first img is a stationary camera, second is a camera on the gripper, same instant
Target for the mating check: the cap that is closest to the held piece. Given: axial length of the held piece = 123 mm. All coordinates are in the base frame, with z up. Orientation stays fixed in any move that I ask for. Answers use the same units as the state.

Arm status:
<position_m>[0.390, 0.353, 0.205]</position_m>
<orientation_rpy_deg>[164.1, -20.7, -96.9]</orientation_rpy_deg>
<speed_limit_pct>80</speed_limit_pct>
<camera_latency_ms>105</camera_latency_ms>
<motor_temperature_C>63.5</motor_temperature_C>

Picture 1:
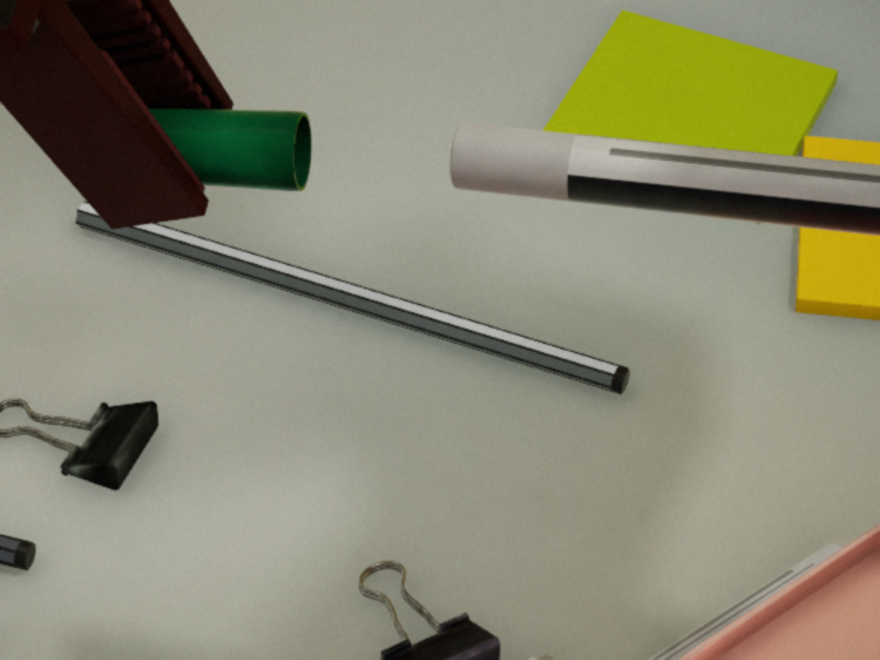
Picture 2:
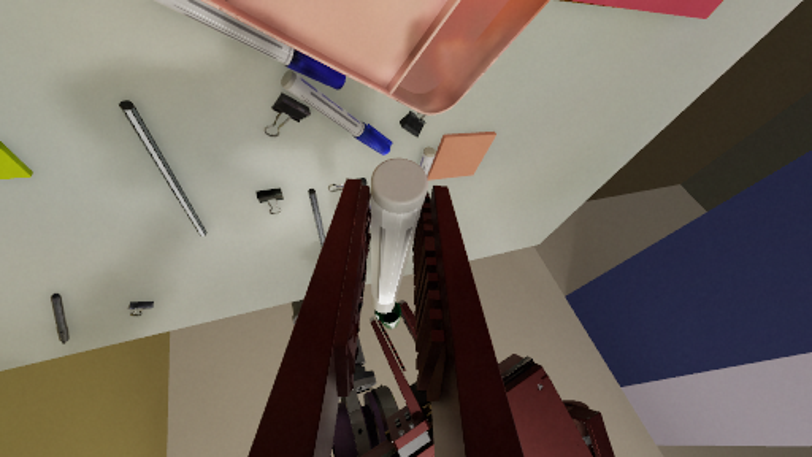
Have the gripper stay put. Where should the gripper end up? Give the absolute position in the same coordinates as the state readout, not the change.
[0.390, 0.353, 0.205]
